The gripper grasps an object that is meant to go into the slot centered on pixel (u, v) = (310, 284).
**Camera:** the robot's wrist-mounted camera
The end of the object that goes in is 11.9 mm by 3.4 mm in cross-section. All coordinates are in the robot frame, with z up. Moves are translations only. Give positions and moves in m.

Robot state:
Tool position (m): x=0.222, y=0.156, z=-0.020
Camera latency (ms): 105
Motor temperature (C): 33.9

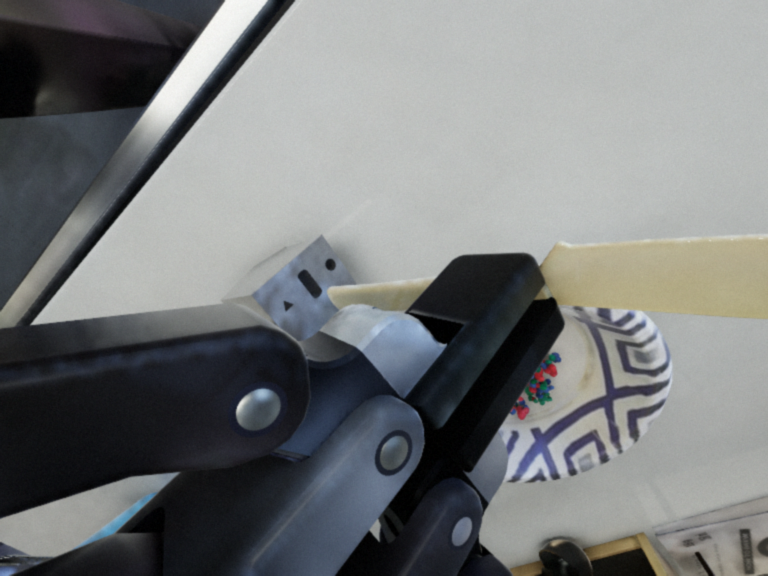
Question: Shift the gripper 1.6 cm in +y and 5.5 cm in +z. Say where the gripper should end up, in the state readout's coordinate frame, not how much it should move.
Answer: x=0.222, y=0.172, z=0.035
